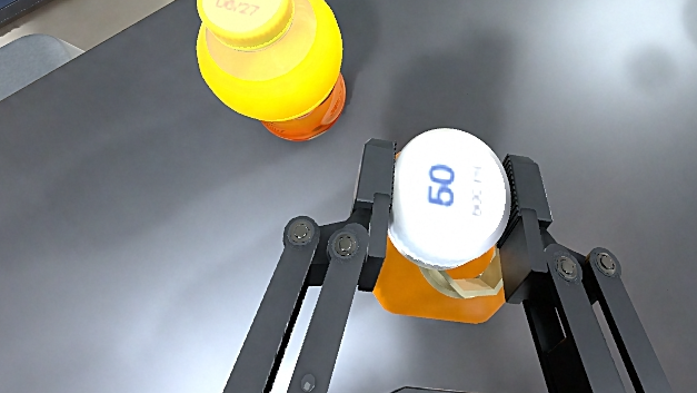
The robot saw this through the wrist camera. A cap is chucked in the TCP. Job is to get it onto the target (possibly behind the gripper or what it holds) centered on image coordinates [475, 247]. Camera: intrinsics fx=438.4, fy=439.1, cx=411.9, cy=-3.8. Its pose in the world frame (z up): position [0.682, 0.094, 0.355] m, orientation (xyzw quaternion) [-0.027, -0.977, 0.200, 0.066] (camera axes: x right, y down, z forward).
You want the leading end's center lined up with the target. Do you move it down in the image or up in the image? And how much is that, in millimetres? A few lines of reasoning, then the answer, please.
Leading end at [436, 205], target at [475, 247]
Gap along the axis ≈ 9.4 mm
Pushed straight on, it lands at [431, 203]
Its miss has a component of 44.0 px up in the image
Scale that way ≈ 3.67 px/mm
Offset = 44.0 / 3.67 = 12.0 mm
Answer: Down, 12.0 mm
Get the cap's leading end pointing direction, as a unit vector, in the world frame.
[0.07, 0.23, -0.97]
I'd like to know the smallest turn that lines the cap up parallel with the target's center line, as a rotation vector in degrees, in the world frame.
[-13, 4, 0]
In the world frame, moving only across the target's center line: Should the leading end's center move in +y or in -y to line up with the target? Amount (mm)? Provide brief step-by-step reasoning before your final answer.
Move right ≈ 13.4 mm, along [-1.00, 0.08, 0.00]
Move down in the image ≈ 12.0 mm, along [0.08, 1.00, 0.00]
y: 13.4 × 0.08 + 12.0 × 1.0 = 13.1 mm
Answer: +y, 13.1 mm
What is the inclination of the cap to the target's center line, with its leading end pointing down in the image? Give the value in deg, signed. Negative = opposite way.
14
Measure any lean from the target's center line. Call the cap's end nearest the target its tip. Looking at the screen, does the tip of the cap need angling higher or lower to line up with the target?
Higher
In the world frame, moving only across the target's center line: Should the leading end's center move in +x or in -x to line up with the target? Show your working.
Move right ≈ 13.4 mm, along [-1.00, 0.08, 0.00]
Move down in the image ≈ 12.0 mm, along [0.08, 1.00, 0.00]
x: 13.4 × -1.0 + 12.0 × 0.08 = -12.4 mm
Answer: -x
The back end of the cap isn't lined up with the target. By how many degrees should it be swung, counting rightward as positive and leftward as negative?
-3°
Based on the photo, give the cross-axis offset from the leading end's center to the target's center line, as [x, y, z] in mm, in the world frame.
[-12.4, 13.0, 0.0]
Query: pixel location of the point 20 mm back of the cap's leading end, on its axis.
[452, 187]
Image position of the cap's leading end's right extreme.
[489, 205]
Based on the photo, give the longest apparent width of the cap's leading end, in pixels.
122 px
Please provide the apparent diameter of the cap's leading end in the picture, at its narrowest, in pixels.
108 px
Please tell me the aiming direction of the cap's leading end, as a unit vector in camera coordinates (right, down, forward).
[-0.16, 0.59, 0.79]
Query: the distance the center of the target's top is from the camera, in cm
15.4 cm
